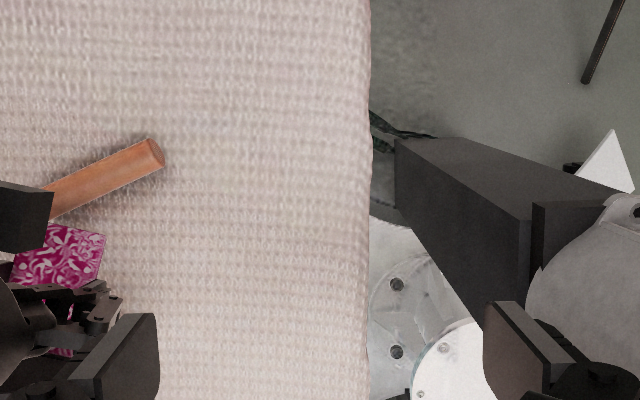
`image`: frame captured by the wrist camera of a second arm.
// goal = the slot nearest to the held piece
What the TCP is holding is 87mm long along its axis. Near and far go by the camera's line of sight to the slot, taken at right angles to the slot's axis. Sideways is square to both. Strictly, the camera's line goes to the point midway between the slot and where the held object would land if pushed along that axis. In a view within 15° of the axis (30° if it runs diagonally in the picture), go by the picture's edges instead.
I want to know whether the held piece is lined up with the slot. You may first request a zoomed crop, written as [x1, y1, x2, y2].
[0, 180, 220, 400]
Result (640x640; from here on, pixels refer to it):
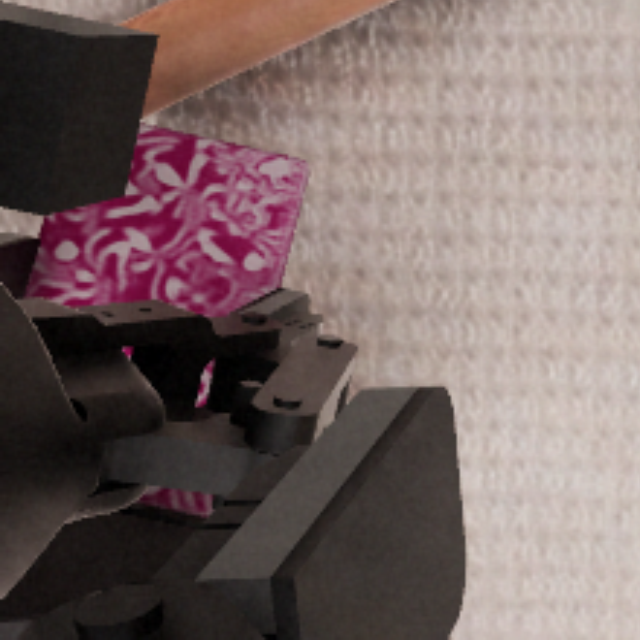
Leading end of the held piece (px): [98, 497]
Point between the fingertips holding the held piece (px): [151, 306]
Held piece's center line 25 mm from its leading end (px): [127, 390]
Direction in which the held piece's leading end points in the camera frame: [-0.19, 0.97, -0.16]
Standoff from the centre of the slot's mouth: 2.0 mm
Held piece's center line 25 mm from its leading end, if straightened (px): [114, 400]
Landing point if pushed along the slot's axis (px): [97, 505]
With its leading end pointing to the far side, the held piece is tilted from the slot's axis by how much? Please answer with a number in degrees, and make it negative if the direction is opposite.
-20
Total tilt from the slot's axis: 20°
